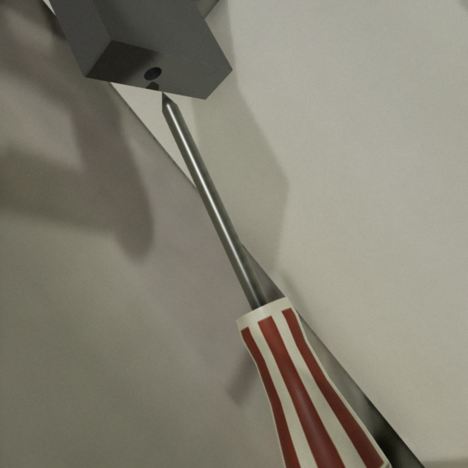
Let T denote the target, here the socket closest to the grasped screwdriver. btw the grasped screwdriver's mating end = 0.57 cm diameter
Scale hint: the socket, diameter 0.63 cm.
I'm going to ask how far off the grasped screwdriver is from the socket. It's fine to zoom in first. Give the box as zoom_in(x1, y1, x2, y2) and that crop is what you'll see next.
zoom_in(120, 50, 260, 190)
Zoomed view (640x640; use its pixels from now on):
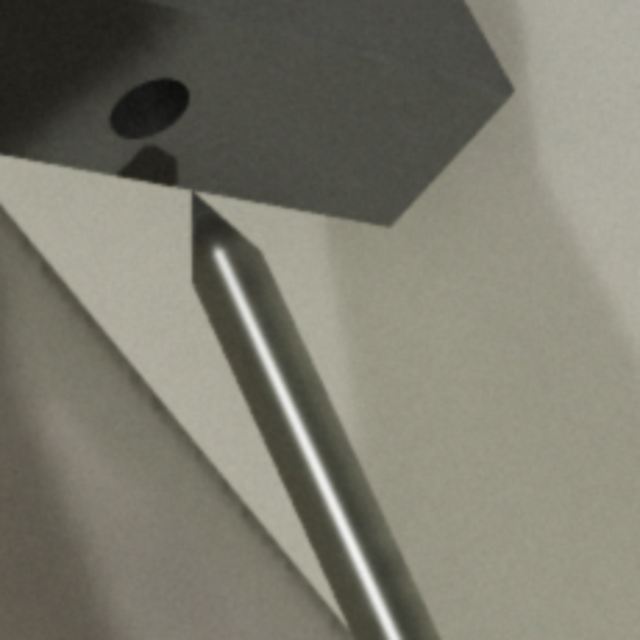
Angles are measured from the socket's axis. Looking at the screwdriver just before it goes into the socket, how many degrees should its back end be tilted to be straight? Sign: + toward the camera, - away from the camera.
+5°
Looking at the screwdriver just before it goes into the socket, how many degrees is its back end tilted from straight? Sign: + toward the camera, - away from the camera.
-5°
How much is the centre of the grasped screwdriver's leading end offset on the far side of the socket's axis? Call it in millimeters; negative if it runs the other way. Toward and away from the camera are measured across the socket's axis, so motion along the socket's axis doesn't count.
0.2
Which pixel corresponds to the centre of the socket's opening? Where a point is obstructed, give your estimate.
(149, 109)
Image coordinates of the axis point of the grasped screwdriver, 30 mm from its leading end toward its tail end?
(352, 544)
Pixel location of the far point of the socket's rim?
(161, 132)
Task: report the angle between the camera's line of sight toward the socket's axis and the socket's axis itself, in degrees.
55°
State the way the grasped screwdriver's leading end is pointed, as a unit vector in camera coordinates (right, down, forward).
[-0.41, -0.89, 0.22]
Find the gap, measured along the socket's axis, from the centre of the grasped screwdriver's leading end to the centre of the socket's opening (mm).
7.5 mm
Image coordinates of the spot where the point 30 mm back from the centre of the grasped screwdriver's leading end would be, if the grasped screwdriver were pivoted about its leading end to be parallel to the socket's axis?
(360, 525)
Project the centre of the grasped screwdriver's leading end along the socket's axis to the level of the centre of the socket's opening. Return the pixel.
(151, 110)
